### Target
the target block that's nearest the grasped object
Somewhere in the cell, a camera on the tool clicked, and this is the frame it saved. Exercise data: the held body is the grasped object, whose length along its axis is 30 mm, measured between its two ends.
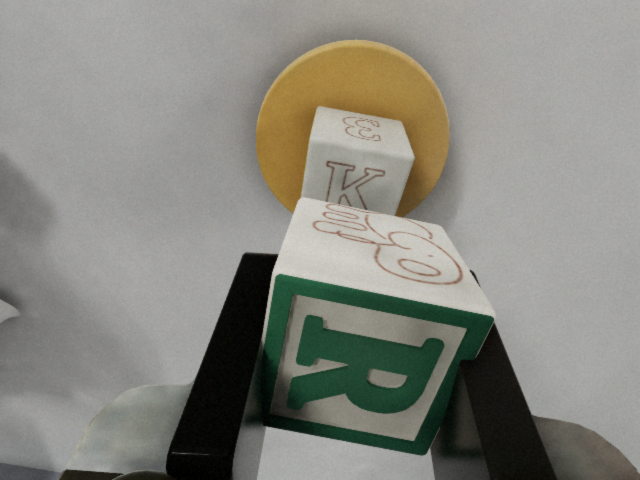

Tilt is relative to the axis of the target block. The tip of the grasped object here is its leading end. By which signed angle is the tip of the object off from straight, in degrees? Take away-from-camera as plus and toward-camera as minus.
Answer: +12°
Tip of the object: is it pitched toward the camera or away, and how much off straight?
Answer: Away, 12°
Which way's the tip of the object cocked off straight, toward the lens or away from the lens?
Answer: Away
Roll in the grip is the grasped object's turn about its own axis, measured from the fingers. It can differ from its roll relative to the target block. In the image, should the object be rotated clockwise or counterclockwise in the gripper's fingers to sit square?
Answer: counterclockwise
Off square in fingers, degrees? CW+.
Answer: +8°
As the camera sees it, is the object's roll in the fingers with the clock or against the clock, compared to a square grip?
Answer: with the clock
